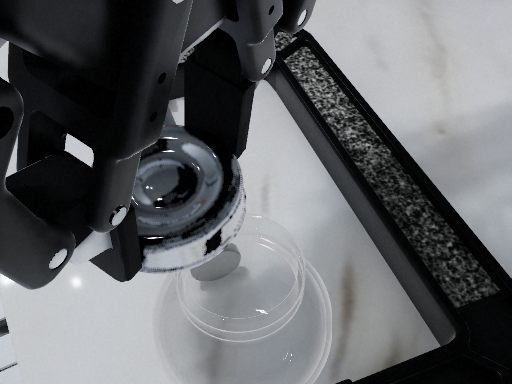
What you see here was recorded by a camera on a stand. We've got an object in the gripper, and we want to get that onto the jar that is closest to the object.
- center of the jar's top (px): (239, 263)
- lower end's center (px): (168, 206)
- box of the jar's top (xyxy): [174, 211, 304, 323]
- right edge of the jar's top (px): (303, 254)
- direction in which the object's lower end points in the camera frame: [0.02, 0.62, 0.79]
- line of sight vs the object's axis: 38°
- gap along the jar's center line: 26 mm
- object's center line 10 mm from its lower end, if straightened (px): (164, 187)
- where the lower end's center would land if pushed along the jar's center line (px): (177, 248)
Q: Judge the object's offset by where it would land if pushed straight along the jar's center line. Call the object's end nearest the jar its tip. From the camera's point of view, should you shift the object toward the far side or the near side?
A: The near side
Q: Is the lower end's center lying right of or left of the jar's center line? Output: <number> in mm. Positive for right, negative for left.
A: -22
